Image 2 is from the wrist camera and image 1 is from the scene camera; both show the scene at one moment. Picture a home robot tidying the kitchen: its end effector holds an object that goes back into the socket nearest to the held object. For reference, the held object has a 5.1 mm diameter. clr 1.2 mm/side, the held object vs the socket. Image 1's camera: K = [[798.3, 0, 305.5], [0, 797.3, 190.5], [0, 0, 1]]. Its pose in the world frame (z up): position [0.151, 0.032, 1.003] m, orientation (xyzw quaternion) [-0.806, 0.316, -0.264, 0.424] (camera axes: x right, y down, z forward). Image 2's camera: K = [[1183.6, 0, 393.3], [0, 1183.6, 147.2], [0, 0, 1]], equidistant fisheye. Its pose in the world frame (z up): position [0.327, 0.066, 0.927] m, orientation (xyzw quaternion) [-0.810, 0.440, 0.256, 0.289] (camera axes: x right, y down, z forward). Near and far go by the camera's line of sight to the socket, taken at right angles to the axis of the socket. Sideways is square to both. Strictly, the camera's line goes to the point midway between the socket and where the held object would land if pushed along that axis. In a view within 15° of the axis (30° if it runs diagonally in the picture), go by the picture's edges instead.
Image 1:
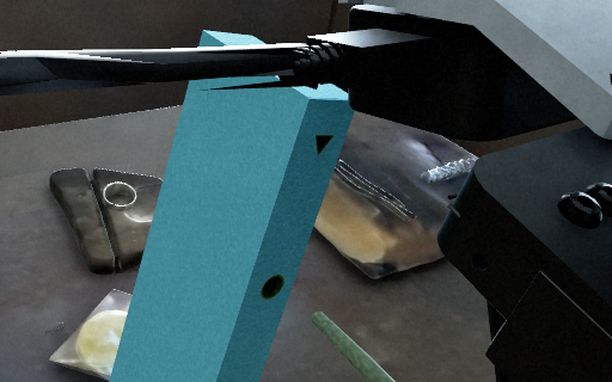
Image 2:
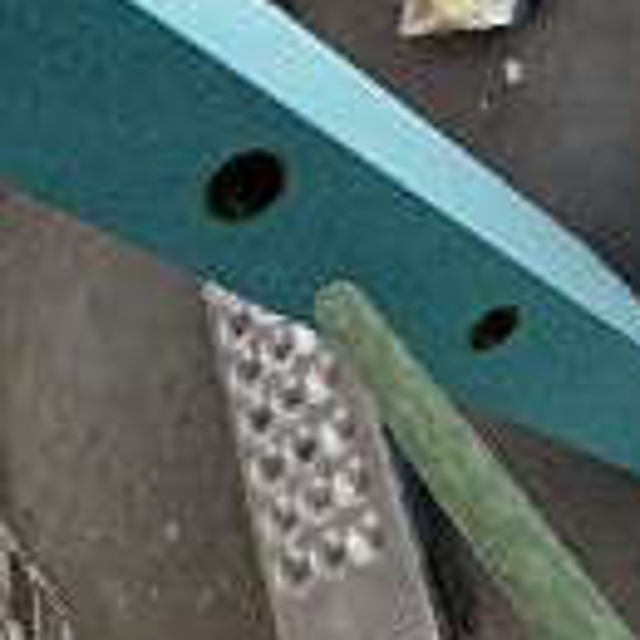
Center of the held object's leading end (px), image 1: (314, 315)
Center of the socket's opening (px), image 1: (272, 287)
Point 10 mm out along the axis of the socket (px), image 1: (293, 306)
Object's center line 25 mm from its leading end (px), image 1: (373, 373)
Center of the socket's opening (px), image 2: (246, 187)
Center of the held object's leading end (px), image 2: (329, 292)
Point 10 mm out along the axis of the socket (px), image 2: (292, 254)
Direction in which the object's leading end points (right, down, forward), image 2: [-0.51, -0.59, 0.63]
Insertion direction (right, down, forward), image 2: [-0.49, -0.57, 0.66]
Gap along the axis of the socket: 17.3 mm
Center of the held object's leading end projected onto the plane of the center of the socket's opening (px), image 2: (243, 170)
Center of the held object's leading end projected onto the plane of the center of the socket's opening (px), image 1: (277, 281)
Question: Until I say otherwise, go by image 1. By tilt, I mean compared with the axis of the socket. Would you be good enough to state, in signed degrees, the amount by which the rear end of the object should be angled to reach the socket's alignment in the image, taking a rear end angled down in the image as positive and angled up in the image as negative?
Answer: -3°
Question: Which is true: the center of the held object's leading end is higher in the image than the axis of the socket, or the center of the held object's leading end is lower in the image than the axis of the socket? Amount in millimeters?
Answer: Higher, 2.1 mm
